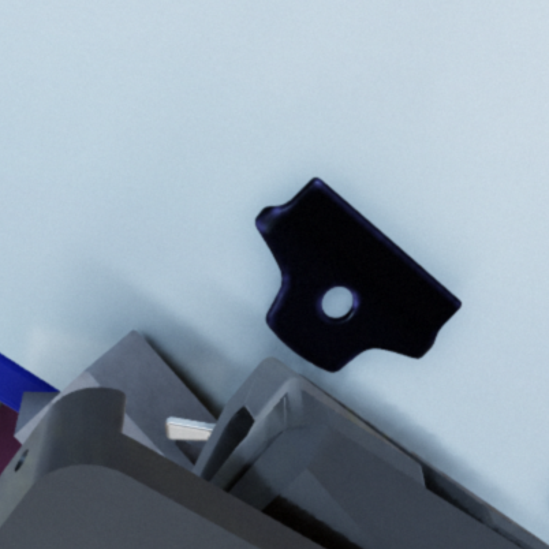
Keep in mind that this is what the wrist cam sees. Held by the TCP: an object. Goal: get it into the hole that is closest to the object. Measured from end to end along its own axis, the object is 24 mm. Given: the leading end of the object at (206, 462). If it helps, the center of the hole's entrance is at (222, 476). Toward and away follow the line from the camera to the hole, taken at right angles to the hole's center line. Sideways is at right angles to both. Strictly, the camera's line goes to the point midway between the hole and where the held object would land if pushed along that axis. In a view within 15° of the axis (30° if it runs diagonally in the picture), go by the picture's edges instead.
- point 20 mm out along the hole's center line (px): (285, 430)
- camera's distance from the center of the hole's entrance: 21.9 cm
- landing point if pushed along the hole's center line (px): (197, 468)
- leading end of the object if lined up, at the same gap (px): (230, 470)
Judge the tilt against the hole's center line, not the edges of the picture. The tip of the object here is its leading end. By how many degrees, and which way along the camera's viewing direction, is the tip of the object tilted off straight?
5° away from the camera
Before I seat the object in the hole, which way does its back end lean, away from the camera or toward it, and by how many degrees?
Toward the camera, by 5 degrees.
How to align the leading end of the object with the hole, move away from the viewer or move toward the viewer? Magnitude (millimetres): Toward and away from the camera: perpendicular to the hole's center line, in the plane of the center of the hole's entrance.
4.8 mm away
